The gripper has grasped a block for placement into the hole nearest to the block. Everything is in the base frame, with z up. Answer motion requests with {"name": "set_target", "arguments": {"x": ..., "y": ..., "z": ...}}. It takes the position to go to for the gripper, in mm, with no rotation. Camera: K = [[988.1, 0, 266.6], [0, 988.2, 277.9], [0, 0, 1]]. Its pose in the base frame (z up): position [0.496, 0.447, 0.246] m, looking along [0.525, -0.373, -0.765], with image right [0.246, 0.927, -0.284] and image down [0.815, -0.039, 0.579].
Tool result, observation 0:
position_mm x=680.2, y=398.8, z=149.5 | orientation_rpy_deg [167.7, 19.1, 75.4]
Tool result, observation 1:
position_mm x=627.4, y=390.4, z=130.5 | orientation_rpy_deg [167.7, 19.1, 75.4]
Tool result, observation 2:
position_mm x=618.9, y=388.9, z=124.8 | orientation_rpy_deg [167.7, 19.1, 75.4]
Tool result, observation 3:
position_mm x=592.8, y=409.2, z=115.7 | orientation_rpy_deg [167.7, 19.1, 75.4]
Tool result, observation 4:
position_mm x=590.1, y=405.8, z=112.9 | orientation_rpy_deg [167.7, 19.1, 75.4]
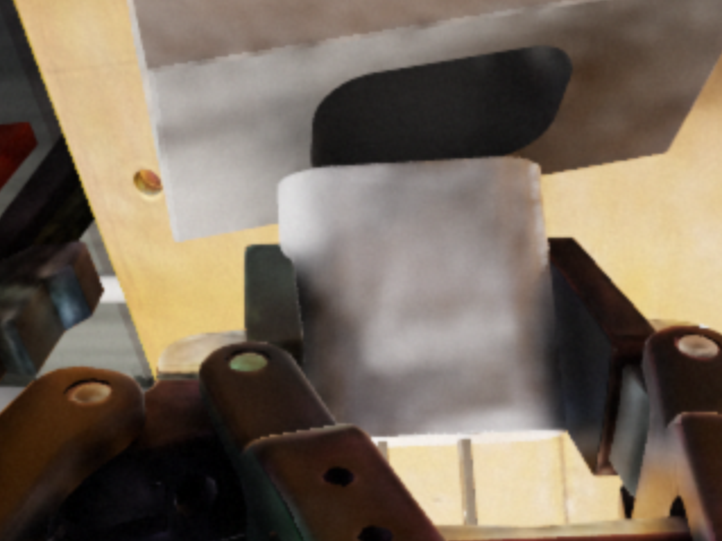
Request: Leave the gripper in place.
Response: {"name": "set_target", "arguments": {"x": 590.1, "y": 405.8, "z": 112.9}}
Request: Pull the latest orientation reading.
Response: [167.7, 19.1, 75.4]
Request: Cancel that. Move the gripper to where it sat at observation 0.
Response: {"name": "set_target", "arguments": {"x": 680.2, "y": 398.8, "z": 149.5}}
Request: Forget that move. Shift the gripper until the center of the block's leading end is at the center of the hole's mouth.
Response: {"name": "set_target", "arguments": {"x": 581.4, "y": 411.7, "z": 105.9}}
